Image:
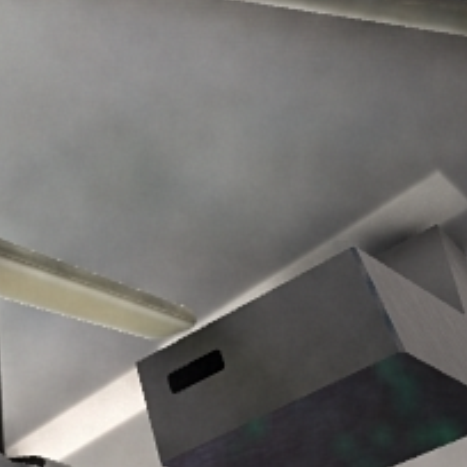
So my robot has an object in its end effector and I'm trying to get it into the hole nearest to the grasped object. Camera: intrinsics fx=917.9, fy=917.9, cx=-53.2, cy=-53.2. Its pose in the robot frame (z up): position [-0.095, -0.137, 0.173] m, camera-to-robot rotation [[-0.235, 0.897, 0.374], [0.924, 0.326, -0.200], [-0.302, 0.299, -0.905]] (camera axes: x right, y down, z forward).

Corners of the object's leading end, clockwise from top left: (153, 326), (197, 310), (202, 326), (157, 342)
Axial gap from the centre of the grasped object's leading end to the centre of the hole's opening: 0.7 mm
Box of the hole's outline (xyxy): [167, 349, 224, 393]
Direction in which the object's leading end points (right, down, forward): [0.68, 0.42, 0.60]
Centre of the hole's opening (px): (195, 371)

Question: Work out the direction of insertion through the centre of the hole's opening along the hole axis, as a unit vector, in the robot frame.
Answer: [0.44, 0.73, -0.52]

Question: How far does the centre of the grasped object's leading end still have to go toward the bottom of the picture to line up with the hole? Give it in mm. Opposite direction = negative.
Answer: +5.2

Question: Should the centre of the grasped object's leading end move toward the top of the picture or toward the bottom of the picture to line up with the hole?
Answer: Down

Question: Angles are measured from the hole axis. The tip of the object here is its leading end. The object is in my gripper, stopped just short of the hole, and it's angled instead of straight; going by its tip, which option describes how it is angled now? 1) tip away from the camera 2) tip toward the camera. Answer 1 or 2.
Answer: 1
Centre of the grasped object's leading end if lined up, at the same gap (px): (192, 370)

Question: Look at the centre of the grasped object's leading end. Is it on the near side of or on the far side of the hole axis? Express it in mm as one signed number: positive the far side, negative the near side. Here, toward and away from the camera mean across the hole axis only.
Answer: +5.3

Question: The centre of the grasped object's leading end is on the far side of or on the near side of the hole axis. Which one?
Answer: Far side
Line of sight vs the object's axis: 31°
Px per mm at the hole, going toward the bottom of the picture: 6.7
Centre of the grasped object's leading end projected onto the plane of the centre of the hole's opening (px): (179, 327)

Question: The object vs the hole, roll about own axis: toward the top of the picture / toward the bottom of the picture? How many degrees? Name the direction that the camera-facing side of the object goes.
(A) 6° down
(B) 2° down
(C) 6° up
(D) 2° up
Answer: A

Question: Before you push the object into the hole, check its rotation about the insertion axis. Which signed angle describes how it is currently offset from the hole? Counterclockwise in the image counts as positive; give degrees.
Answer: -6°
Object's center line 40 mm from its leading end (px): (23, 276)

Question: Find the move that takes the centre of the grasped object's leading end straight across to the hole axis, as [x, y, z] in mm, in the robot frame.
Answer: [1.6, 3.5, 6.4]

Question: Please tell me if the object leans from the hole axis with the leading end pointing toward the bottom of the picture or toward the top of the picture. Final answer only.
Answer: Up

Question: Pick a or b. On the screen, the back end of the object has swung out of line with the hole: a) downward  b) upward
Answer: a
